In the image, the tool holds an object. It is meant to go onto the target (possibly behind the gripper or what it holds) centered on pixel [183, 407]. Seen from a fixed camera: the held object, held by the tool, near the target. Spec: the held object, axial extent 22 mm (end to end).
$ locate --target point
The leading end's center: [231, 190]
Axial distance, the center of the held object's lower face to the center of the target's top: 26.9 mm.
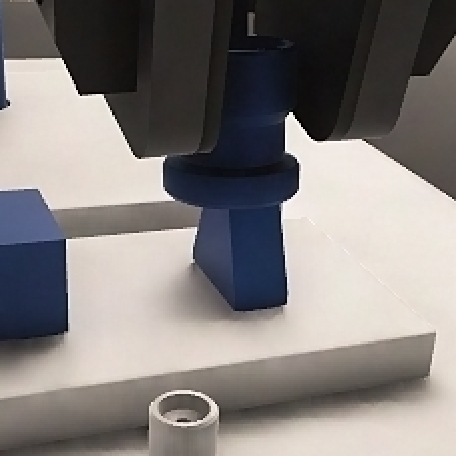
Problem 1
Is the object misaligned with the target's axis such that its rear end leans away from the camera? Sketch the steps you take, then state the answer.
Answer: Leading end at [231, 190]
10 mm back along its center line: [231, 95]
If it were straight, that would be at [236, 97]
The difference has a component of 1.8 px away from the camera
At about 2.56 px/mm, that's 1.8 / 2.56 = 0.7 mm
Its rear end leans asin(0.7 / 10) = 4° that way, so its leading end points toward the camera
Answer: Yes

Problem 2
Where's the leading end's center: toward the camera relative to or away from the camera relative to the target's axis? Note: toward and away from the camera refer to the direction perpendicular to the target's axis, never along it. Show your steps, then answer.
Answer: Leading end at [231, 190], target at [183, 407]
Gap along the axis ≈ 26.9 mm
Pushed straight on, it lands at [219, 402]
Its miss has a component of 6.7 px away from the camera
Scale that way ≈ 4.63 px/mm
Offset = 6.7 / 4.63 = 1.4 mm
Answer: Away

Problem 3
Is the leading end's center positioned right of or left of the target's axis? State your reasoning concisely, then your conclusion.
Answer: Leading end at [231, 190], target at [183, 407]
Gap along the axis ≈ 26.9 mm
Pushed straight on, it lands at [219, 402]
Its miss has a component of 35.4 px right
Scale that way ≈ 8.41 px/mm
Offset = 35.4 / 8.41 = 4.2 mm
Answer: Right

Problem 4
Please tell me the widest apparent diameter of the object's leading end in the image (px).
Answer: 136 px

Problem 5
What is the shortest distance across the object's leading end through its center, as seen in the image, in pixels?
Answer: 39 px

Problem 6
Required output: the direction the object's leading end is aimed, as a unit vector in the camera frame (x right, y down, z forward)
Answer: [-0.02, 0.91, 0.41]
